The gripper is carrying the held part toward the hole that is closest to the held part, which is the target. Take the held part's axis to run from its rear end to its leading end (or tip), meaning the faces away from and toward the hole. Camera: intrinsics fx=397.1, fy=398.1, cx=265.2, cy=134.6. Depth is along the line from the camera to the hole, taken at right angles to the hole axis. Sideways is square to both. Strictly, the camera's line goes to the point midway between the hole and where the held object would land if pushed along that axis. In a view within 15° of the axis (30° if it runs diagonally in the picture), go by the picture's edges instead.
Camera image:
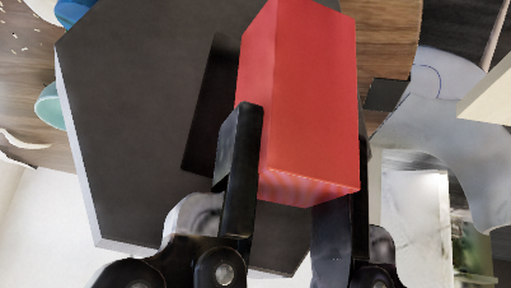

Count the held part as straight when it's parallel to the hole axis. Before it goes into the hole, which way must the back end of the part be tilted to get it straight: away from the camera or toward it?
The back end must be tilted 2° toward the camera.
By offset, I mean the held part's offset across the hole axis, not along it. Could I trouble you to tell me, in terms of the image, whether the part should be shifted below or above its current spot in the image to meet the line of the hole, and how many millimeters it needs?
Above, 11.8 mm
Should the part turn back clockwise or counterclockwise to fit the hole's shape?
clockwise
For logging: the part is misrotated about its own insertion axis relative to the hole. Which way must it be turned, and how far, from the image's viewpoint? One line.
clockwise 5 degrees
